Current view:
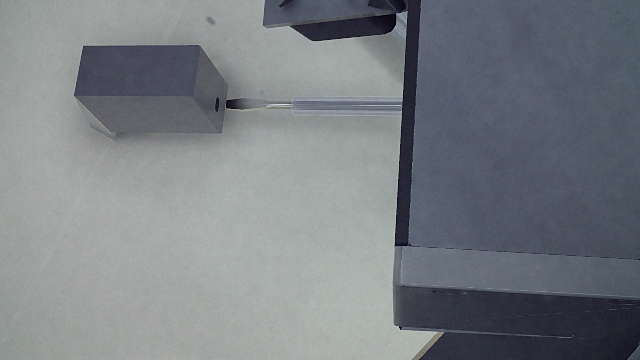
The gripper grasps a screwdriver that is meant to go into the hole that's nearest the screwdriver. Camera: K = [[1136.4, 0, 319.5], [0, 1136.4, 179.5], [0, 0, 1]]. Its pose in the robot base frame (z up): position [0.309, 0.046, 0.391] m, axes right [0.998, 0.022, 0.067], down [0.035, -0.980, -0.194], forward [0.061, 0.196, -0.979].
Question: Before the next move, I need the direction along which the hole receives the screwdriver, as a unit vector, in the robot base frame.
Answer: [-0.96, 0.05, -0.29]
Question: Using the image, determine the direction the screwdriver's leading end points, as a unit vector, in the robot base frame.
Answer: [-0.96, 0.04, -0.26]
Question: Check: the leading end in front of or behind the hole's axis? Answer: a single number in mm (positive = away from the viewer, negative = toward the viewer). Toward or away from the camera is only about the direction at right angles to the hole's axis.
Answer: +7.1
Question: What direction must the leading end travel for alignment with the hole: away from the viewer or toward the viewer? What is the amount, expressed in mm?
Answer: toward, 7.1 mm
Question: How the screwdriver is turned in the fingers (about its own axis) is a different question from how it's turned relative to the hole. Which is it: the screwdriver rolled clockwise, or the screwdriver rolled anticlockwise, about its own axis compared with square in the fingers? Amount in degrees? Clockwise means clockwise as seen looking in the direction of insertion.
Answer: Unclear from this view: somewhere between 33° clockwise and 4° anticlockwise. I'd look again from closer, or from another side.
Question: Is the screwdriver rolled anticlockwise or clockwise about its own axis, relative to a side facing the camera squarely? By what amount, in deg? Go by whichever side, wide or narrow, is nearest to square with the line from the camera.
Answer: Unclear from this view: probably between 34° clockwise and 3° anticlockwise. A closer look or another angle would help.
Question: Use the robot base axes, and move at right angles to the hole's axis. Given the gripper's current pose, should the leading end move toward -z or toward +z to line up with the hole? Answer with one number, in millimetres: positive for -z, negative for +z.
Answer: -6.6
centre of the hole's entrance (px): (217, 104)
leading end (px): (226, 104)
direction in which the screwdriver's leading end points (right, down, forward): [-0.98, -0.02, 0.20]
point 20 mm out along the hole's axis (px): (276, 104)
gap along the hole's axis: 0.7 mm
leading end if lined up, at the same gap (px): (219, 104)
